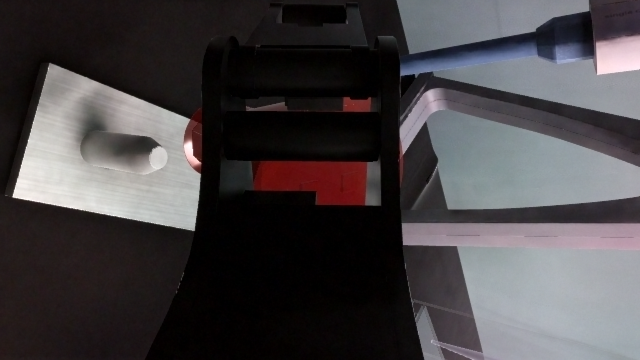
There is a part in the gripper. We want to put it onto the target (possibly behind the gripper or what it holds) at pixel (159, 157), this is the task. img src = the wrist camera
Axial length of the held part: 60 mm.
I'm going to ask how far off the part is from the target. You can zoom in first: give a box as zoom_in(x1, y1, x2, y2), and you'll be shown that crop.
zoom_in(100, 40, 280, 220)
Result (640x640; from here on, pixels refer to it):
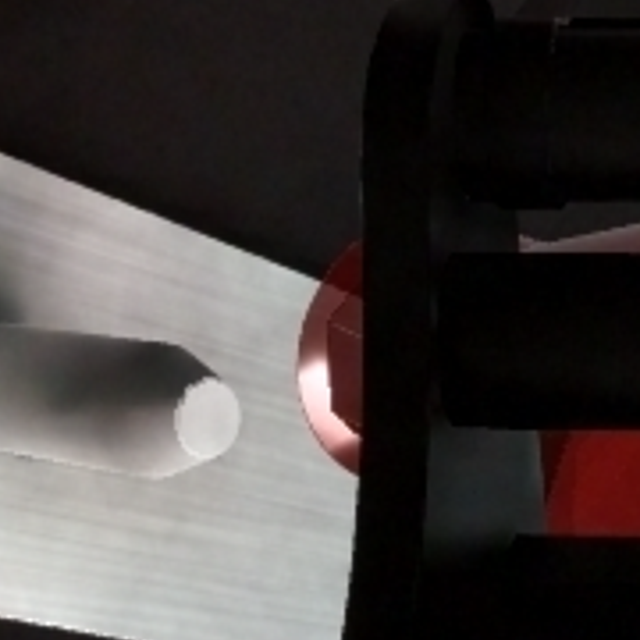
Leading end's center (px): (425, 352)
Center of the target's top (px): (210, 418)
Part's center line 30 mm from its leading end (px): (604, 430)
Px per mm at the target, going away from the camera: 8.0
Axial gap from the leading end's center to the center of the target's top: 25 mm
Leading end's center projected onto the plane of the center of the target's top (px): (250, 333)
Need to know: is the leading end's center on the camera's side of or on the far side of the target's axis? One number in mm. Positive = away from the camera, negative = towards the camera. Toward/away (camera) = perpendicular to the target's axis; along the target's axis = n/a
4
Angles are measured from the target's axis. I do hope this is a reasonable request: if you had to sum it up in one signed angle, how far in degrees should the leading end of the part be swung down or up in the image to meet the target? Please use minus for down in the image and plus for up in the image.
-10°
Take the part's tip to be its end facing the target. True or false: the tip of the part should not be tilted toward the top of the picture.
True
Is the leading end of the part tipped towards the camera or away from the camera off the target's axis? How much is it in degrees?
Away, 13 degrees
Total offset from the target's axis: 10 mm
